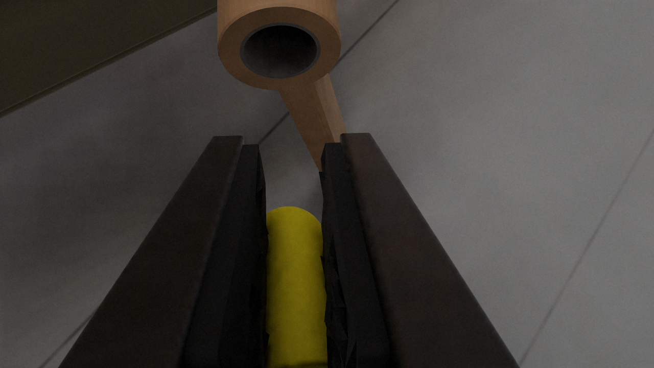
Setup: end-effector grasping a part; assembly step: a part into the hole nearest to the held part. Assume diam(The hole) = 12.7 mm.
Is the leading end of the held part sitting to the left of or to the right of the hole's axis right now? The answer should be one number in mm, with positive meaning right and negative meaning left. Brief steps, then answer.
Leading end at (285, 211), hole at (280, 52)
Gap along the axis ≈ 30.9 mm
Pushed straight in, it lands at (274, 51)
Its miss has a component of 5.8 px left
Scale that way ≈ 5.83 px/mm
Offset = 5.8 / 5.83 = 1.0 mm
Answer: -1.0
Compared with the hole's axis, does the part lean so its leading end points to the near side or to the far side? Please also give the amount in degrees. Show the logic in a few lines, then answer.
If it were straight, the part would be seen about 63° from end-on
It's seen about 60° from end-on
Its rear end leans 63 - 60 = 3° to the near side, so its leading end points to the far side
Answer: Far side, 3 degrees
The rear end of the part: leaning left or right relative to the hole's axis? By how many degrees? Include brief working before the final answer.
Leading end at (285, 211)
20 mm back along its center line: (298, 345)
If it were straight, that would be at (294, 348)
The difference has a component of 4.0 px right
At about 7.75 px/mm, that's 4.0 / 7.75 = 0.5 mm
Its rear end leans asin(0.5 / 20) = 1° that way, so its leading end points left
Answer: Right, 1 degree
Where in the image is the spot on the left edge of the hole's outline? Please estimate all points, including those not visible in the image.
(243, 54)
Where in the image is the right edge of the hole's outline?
(317, 50)
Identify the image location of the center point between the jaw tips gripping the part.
(294, 226)
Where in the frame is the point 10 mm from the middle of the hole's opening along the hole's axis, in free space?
(283, 98)
